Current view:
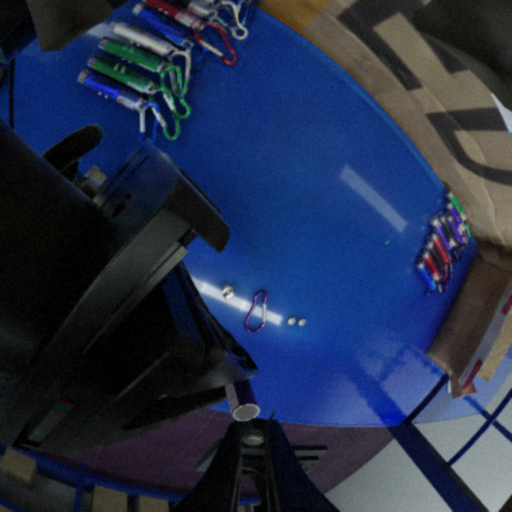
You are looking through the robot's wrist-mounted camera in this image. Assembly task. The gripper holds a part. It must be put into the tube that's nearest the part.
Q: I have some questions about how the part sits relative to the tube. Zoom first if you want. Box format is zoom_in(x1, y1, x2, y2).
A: zoom_in(200, 370, 300, 470)
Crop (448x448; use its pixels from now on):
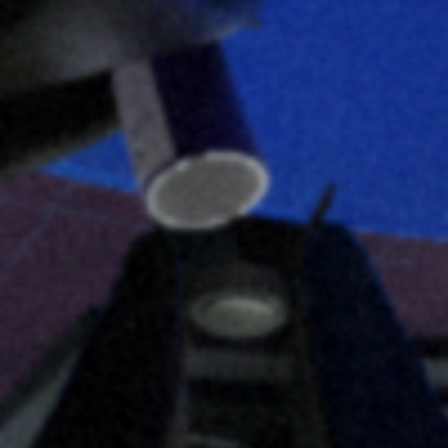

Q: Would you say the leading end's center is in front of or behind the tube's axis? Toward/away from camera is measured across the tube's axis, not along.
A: in front

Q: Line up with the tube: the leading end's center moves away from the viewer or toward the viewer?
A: away
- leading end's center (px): [239, 288]
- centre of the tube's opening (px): [207, 191]
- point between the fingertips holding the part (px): [242, 268]
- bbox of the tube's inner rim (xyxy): [153, 157, 260, 222]
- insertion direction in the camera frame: [-0.24, -0.30, 0.92]
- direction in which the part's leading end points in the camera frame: [0.01, -0.27, 0.96]

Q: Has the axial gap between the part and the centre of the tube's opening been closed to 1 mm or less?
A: no
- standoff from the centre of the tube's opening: 13.2 mm
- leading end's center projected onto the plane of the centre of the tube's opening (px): [207, 182]
